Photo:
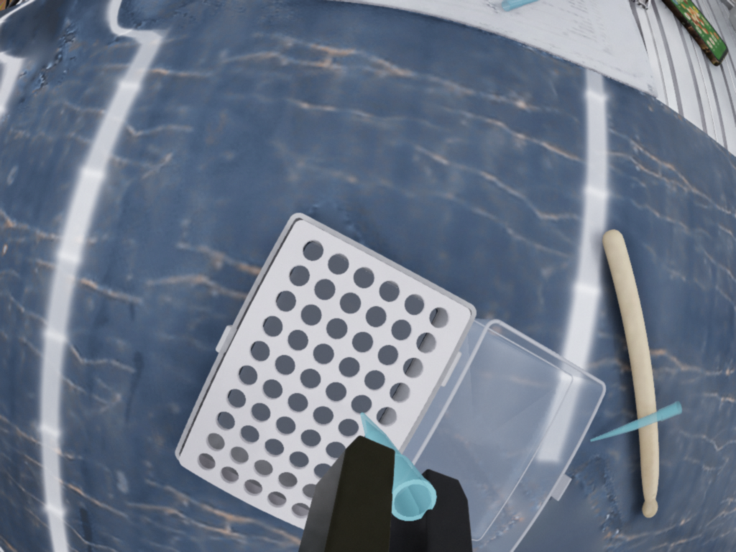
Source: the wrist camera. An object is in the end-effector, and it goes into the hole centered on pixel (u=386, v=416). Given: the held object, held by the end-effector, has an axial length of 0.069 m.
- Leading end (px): [362, 414]
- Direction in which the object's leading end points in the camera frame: [-0.15, 0.12, 0.98]
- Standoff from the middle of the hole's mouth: 1.6 mm
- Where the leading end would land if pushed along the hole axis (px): [362, 413]
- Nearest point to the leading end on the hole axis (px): [387, 418]

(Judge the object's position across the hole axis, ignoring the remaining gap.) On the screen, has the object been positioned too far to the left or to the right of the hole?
It has been positioned too far to the left.

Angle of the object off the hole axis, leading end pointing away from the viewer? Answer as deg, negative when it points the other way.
1

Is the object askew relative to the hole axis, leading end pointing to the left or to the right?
Left

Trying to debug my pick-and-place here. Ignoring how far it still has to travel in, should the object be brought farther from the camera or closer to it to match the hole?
Farther
